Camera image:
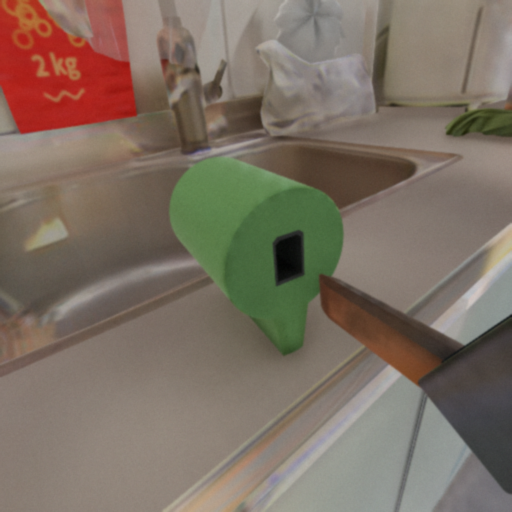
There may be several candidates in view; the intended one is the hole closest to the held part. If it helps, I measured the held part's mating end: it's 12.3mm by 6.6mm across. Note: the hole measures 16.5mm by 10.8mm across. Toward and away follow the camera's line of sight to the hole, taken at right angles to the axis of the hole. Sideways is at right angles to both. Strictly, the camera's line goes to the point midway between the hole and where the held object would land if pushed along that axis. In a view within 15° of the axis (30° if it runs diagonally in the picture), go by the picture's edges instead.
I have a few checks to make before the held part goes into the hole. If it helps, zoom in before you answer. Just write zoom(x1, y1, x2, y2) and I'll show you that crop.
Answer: zoom(240, 190, 480, 430)
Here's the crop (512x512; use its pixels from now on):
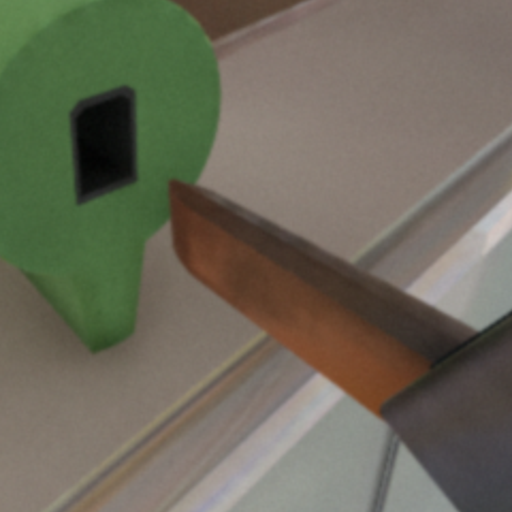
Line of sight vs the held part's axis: 46°
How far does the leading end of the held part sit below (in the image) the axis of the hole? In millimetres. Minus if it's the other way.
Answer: +2
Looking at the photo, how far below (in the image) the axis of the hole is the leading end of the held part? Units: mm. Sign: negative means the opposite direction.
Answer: +2
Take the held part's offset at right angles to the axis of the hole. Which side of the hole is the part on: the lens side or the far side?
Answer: the far side
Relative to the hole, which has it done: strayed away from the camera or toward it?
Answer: away
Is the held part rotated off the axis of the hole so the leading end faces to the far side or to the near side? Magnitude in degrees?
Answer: Far side, 5°
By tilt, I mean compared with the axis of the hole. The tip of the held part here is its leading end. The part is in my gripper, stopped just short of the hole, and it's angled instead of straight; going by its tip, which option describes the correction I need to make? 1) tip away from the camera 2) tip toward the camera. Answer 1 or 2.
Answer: 2
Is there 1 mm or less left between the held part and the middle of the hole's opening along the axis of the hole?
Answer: No
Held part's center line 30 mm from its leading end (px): [333, 314]
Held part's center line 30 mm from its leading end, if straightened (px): [334, 332]
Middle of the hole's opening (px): [105, 145]
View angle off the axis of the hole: 43°
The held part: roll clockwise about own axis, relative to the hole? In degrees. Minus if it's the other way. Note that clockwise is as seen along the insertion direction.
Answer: 0
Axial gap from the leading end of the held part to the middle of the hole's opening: 18 mm
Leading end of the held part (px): [169, 211]
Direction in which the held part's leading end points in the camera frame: [-0.46, -0.31, 0.83]
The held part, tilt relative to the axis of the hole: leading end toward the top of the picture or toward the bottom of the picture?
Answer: Down
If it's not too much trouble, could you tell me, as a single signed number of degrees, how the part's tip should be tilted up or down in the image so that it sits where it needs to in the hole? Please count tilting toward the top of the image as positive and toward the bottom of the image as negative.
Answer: +3°
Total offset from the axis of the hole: 3 mm
